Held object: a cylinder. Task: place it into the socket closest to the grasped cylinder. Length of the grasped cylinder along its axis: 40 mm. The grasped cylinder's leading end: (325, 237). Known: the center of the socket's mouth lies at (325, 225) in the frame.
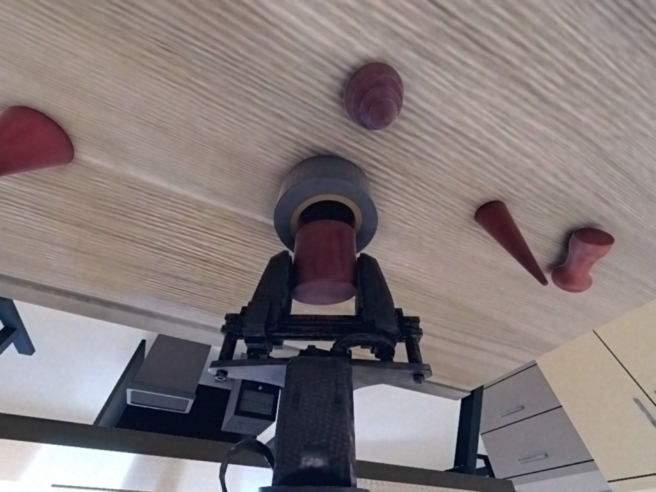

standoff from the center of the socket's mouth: 0.8 cm
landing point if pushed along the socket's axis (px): (325, 229)
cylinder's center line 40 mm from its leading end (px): (323, 293)
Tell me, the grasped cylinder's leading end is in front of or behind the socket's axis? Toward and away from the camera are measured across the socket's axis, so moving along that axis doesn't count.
behind
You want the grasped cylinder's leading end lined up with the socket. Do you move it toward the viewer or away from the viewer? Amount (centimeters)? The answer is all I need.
toward, 0.4 cm
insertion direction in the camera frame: [0.01, -0.65, 0.76]
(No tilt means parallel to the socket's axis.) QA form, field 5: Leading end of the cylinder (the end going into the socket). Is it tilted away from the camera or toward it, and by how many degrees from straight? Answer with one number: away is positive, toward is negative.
-17°
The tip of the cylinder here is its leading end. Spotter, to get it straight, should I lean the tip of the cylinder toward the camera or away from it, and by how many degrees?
Away from the camera, 17°
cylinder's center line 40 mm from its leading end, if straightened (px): (323, 282)
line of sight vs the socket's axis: 36°
